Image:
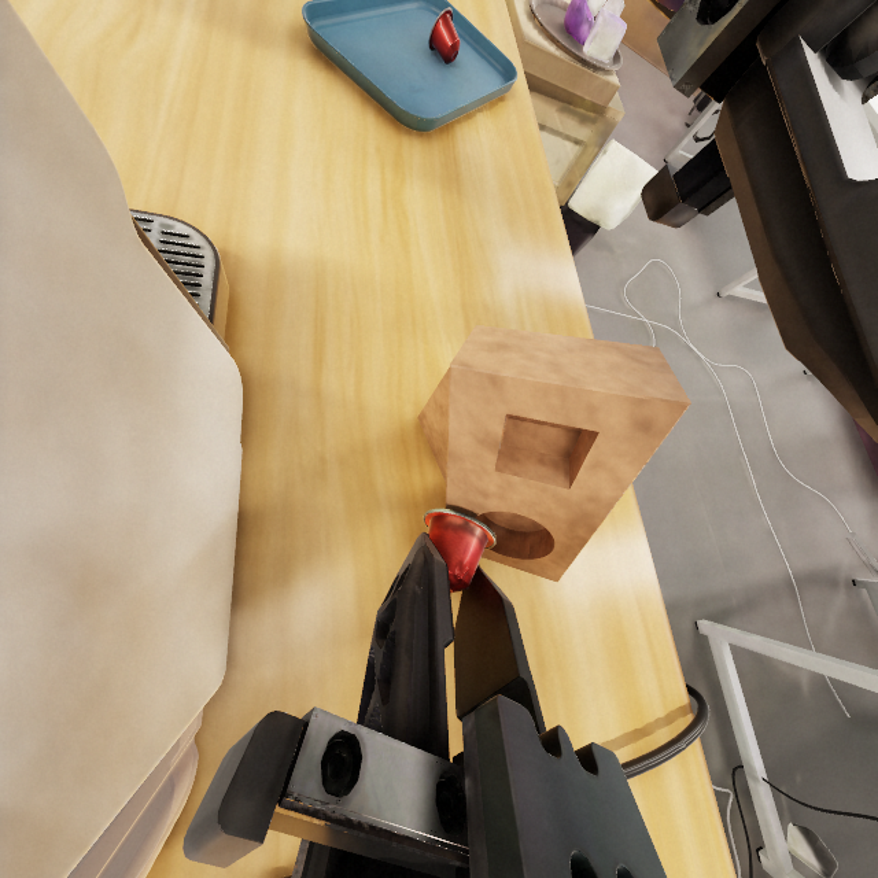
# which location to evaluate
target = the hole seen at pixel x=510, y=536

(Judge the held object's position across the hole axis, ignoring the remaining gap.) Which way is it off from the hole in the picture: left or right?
Left
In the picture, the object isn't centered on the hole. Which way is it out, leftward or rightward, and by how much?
Leftward, 24.5 mm
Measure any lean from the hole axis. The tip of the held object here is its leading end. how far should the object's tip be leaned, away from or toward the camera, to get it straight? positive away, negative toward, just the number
+7°
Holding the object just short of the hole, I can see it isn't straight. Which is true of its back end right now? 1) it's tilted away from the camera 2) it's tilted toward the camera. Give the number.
1
